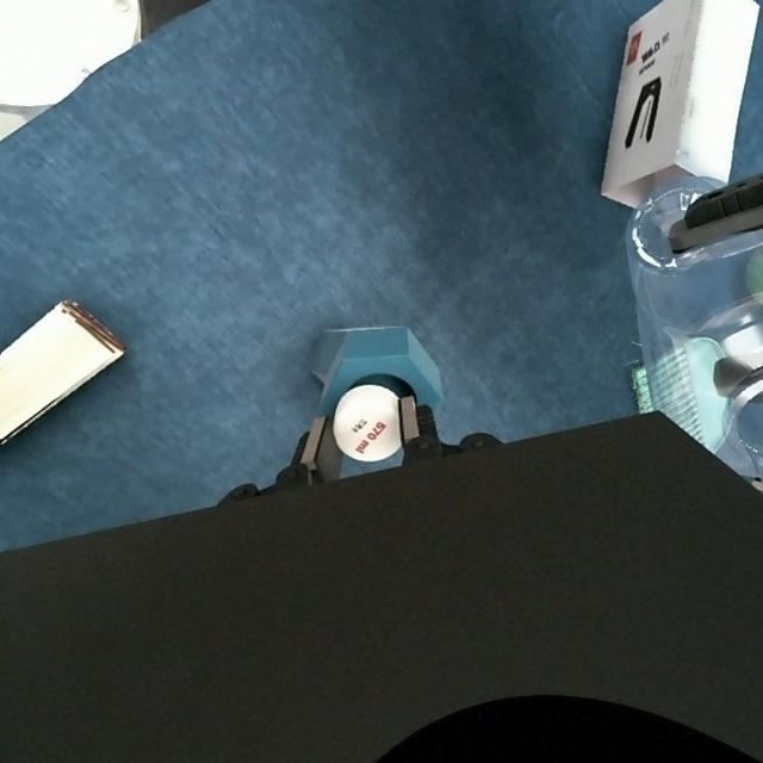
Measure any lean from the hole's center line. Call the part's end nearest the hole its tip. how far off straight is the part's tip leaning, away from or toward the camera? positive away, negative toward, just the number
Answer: +8°
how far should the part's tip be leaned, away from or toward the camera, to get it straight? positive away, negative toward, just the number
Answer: -8°
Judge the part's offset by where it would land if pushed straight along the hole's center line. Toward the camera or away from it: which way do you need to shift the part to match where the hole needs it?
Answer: Toward
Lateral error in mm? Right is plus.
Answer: -4.7 mm
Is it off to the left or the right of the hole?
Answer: left
